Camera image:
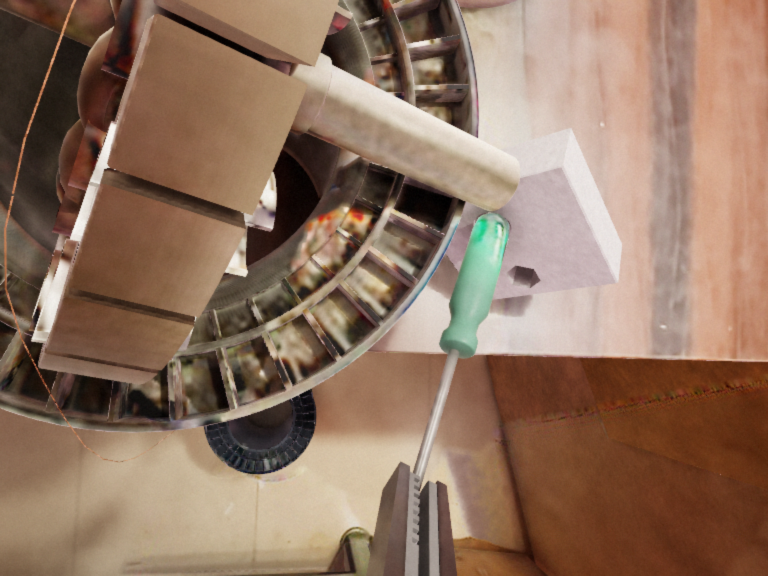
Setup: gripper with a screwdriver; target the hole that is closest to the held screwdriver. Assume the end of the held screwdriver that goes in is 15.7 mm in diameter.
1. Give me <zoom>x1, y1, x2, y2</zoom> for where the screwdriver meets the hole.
<zoom>420, 170, 570, 320</zoom>
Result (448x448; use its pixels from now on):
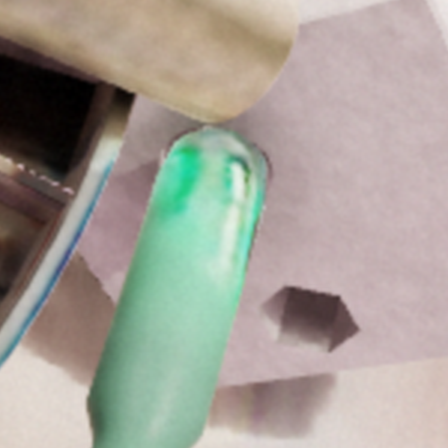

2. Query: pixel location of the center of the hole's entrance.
(216, 169)

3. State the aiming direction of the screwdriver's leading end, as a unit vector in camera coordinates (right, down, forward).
[0.31, -0.80, 0.51]

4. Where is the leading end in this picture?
(222, 151)

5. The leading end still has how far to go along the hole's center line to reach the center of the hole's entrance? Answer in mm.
2.1 mm

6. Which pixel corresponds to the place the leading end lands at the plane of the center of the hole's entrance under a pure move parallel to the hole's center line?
(225, 141)

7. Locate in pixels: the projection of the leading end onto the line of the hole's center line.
(213, 179)

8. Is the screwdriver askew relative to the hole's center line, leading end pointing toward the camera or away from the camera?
Toward

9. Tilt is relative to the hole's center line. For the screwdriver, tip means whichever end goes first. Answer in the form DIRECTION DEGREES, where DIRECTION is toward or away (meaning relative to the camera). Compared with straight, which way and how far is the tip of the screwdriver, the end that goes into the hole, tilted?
toward 5

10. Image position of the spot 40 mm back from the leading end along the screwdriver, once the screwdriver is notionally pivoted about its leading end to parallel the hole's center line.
(160, 359)

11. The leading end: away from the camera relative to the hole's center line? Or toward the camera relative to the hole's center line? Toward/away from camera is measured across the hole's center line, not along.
Toward

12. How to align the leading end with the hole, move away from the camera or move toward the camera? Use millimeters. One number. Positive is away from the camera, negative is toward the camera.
6.1

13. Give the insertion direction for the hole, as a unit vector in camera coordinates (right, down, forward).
[0.32, -0.75, 0.58]

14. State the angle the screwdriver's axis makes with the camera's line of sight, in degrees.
49 degrees

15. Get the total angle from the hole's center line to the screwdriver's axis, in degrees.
5 degrees
